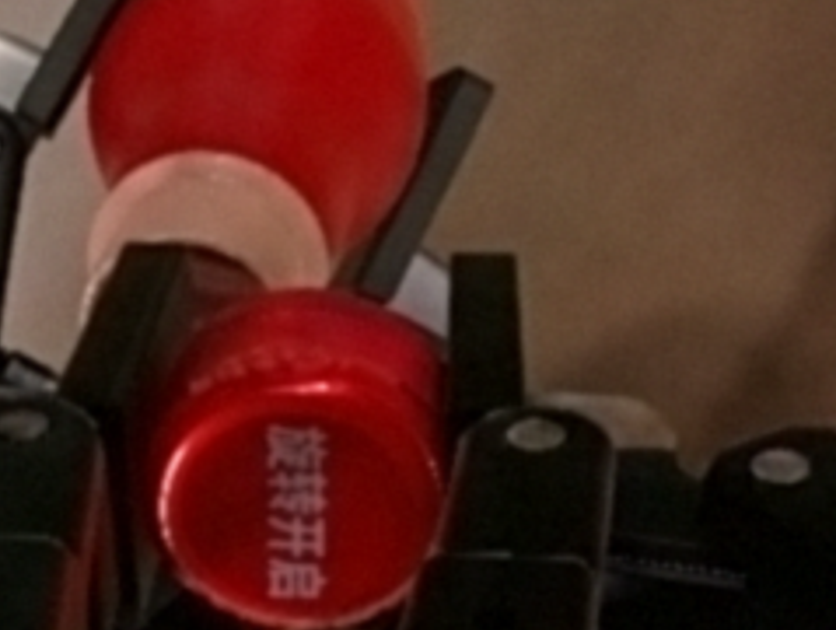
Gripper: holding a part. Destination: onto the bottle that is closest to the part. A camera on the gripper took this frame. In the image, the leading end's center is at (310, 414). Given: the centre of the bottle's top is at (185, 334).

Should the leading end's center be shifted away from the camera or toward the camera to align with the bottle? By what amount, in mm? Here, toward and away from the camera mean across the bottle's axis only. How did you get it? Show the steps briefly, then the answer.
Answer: Leading end at (310, 414), bottle at (185, 334)
Gap along the axis ≈ 18.1 mm
Pushed straight on, it lands at (324, 330)
Its miss has a component of 37.3 px toward the camera
Scale that way ≈ 8.02 px/mm
Offset = 37.3 / 8.02 = 4.7 mm
Final answer: 4.7 mm away

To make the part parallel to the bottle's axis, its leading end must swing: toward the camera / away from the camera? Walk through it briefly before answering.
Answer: If it were straight, the part would be seen about 31° from end-on
It's seen about 28° from end-on
Its back end leans 31 - 28 = 3° toward the camera, so its leading end points away from the camera
Final answer: toward

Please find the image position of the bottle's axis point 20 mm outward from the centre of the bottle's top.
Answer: (153, 426)
